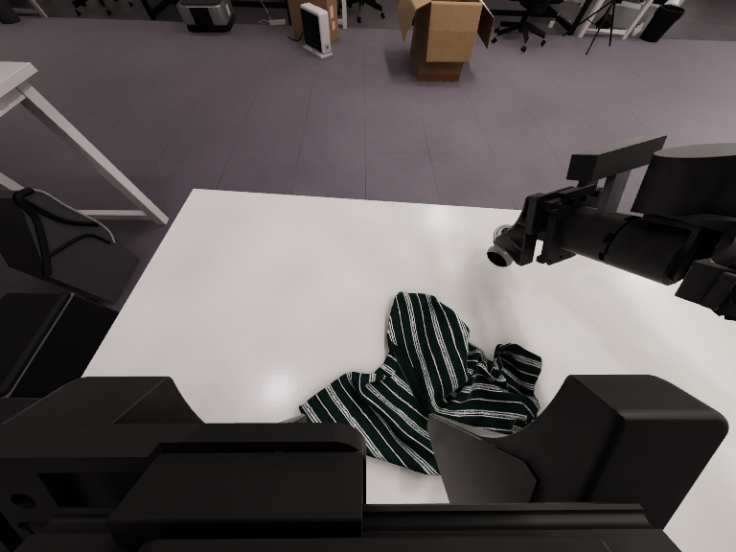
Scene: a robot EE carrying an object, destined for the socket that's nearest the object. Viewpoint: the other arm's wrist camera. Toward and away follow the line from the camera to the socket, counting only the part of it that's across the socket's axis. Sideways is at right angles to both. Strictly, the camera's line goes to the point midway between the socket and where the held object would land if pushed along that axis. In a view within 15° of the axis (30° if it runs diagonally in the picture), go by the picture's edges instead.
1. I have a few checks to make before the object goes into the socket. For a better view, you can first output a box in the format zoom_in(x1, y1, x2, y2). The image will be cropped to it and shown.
zoom_in(440, 190, 540, 290)
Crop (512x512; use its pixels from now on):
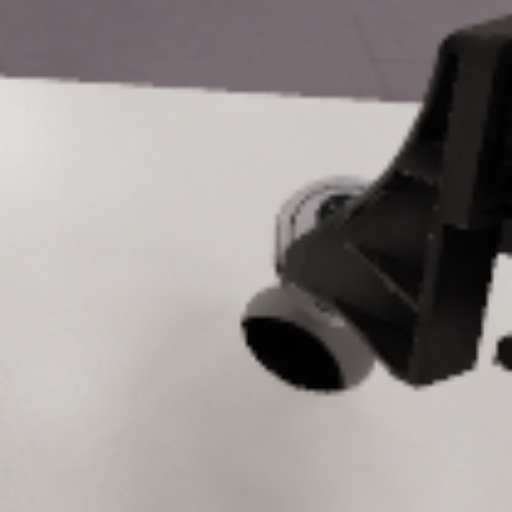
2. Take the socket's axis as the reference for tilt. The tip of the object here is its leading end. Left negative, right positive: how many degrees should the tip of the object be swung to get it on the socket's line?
7°
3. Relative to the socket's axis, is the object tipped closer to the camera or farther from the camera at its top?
closer
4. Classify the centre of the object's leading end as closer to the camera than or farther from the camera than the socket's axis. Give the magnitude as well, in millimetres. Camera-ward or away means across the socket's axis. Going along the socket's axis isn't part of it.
Hard to tell from this view: probably between 23.0 mm closer and 12.0 mm closer. A closer look or another angle would help.
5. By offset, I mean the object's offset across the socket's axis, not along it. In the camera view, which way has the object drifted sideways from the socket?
To the left
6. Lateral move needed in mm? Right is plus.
8.8 mm
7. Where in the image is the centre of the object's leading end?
(338, 269)
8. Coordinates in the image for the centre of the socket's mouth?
(309, 336)
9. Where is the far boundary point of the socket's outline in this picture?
(343, 299)
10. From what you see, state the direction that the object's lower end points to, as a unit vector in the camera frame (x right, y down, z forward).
[-0.05, 0.35, 0.94]
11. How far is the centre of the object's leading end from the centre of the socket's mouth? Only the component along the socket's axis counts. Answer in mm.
Unclear from this far: probably 8 to 64 mm. A closer look would settle it.
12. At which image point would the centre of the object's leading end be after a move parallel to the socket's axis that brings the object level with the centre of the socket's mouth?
(269, 344)
